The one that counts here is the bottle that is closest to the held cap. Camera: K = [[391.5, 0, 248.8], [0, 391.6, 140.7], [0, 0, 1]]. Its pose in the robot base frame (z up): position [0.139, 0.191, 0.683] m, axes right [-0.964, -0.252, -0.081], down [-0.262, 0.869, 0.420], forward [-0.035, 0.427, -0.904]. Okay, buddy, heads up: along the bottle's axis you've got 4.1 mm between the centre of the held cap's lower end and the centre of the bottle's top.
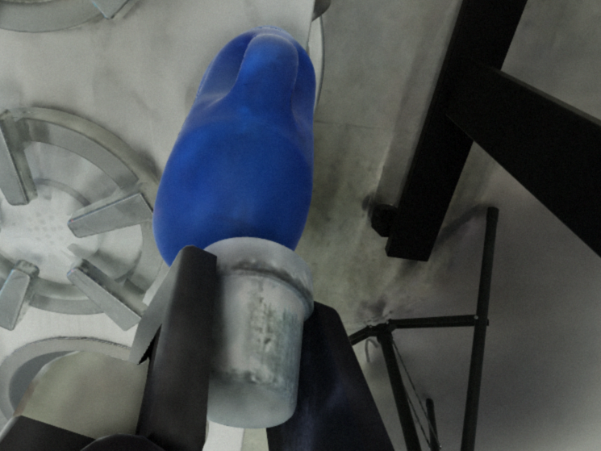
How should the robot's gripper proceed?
Tilt the held cap's tail end 9.6° toward the camera, pivoting on its leading end. Move the held cap 7.2 mm left and 2.3 mm toward the camera. Then slide it straight on.

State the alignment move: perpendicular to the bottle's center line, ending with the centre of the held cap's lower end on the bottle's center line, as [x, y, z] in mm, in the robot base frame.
[7.4, -1.4, 0.0]

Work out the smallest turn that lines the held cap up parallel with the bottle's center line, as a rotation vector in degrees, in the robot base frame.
[10, 1, 0]

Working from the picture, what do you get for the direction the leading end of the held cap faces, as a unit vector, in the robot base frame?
[0.01, -0.17, -0.99]

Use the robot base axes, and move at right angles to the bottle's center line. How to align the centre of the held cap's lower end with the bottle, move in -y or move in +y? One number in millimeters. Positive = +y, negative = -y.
-1.4

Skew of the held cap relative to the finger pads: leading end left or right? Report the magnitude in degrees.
0.5° right

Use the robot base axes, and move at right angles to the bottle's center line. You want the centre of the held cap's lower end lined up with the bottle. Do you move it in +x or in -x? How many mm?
7.4 mm +x

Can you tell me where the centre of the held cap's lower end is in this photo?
x=252, y=277

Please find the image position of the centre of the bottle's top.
x=222, y=250

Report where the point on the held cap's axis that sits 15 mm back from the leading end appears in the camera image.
x=243, y=347

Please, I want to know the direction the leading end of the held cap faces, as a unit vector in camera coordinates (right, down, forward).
[0.11, -0.56, 0.82]

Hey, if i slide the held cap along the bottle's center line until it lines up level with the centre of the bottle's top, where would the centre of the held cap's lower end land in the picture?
x=253, y=263

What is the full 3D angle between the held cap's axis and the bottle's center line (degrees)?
9.6
